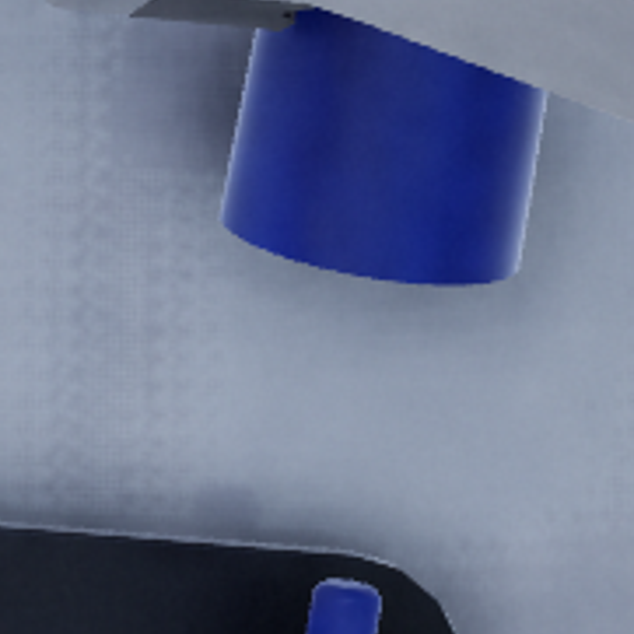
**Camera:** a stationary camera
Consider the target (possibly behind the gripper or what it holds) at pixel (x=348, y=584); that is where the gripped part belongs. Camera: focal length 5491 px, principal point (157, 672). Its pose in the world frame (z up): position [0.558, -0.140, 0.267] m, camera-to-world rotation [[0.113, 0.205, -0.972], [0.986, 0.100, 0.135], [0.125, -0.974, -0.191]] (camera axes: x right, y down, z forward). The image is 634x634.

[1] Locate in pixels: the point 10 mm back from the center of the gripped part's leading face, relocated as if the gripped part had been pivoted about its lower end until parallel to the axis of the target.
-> (390, 80)

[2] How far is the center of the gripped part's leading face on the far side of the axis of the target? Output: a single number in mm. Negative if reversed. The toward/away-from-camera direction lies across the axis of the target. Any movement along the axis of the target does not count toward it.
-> 0

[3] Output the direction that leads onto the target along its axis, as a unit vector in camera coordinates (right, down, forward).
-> [-0.12, 0.97, 0.19]

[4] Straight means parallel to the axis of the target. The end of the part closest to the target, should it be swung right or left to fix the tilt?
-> It should be swung right.

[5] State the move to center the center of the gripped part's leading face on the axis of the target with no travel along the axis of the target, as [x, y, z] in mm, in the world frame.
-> [-0.2, 1.7, 0.0]

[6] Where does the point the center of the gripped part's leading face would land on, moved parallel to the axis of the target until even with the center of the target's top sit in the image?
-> (323, 582)

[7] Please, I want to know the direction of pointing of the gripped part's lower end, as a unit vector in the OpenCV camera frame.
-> [-0.16, 0.93, 0.32]

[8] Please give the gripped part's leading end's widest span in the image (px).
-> 304 px

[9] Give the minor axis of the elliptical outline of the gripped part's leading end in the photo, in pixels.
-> 73 px

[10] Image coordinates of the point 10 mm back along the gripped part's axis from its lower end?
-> (397, 84)

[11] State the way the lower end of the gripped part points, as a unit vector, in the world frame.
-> [-0.14, -0.02, -0.99]

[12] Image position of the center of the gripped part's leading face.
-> (369, 239)

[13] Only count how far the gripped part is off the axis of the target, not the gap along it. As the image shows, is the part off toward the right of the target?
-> No

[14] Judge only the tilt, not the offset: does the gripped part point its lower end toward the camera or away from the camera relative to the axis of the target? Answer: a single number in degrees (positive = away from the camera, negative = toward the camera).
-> +8

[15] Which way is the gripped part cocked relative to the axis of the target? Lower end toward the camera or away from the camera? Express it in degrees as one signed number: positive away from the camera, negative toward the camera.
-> +8
